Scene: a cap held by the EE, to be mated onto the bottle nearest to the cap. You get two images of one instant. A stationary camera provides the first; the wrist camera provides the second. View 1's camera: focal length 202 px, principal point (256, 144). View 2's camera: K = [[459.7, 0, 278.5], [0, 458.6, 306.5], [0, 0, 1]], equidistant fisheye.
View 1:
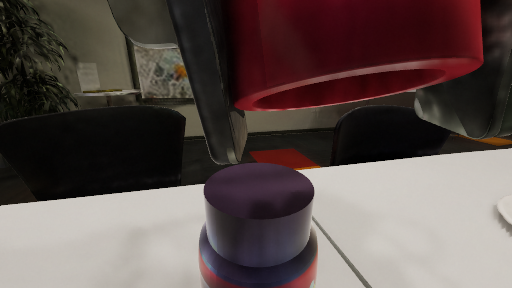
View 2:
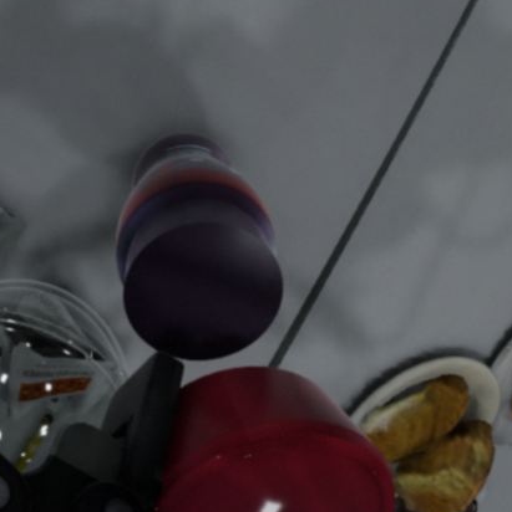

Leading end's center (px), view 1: (334, 96)
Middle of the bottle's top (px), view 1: (259, 184)
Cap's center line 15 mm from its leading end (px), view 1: (329, 36)
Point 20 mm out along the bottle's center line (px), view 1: (259, 134)
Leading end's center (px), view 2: (243, 462)
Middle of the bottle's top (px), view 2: (204, 297)
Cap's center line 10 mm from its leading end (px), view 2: (253, 488)
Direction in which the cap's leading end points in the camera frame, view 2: [-0.30, -0.27, 0.92]
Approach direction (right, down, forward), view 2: [-0.23, -0.53, 0.82]
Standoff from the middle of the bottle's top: 0.0347 m
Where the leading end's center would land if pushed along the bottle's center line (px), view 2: (221, 370)
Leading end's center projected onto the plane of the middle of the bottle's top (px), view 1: (320, 212)

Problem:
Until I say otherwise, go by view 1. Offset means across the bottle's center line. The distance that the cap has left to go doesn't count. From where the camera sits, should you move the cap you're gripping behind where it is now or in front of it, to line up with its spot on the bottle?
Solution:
Behind

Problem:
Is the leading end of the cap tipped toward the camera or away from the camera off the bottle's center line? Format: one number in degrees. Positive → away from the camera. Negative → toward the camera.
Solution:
-13

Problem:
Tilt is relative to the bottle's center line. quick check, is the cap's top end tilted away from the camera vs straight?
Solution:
yes
